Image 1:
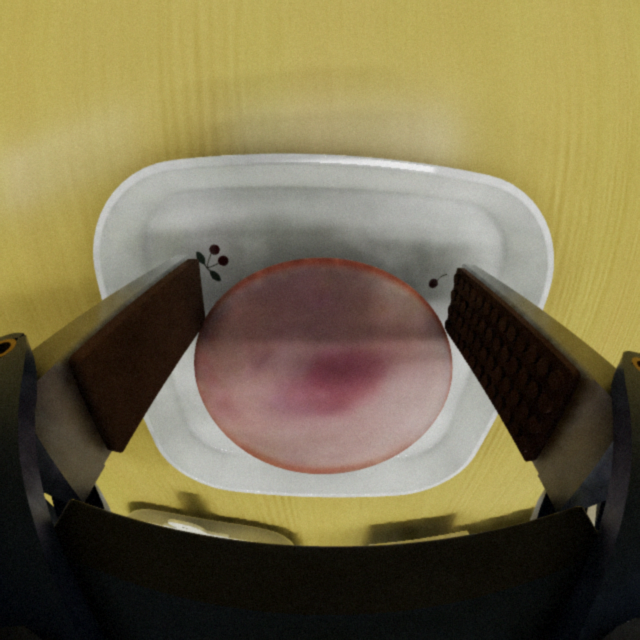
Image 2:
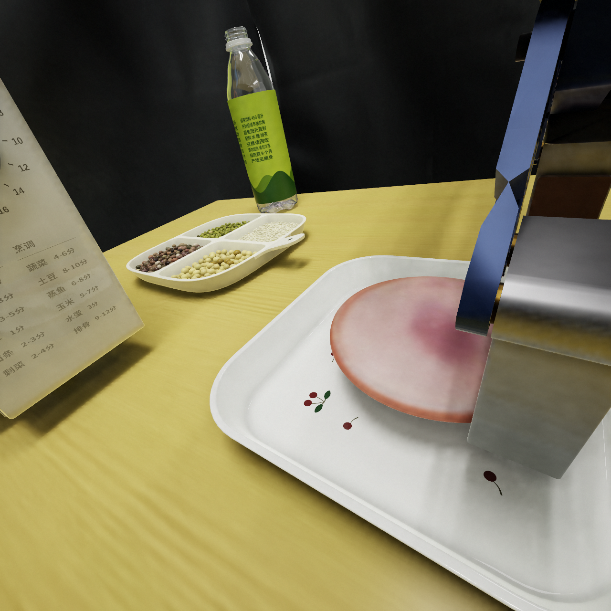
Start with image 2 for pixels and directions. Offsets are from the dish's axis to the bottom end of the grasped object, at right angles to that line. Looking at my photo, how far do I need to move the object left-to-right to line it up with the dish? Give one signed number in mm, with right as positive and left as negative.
-5.6 mm
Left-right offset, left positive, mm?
-5.6 mm
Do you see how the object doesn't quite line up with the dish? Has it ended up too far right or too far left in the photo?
It's ended up too far right.
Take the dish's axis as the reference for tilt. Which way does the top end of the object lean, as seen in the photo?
Right
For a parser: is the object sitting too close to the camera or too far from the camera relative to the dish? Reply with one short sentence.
It is too close to the camera.
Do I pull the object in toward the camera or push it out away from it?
Push it out away from the camera, 2.1 mm.
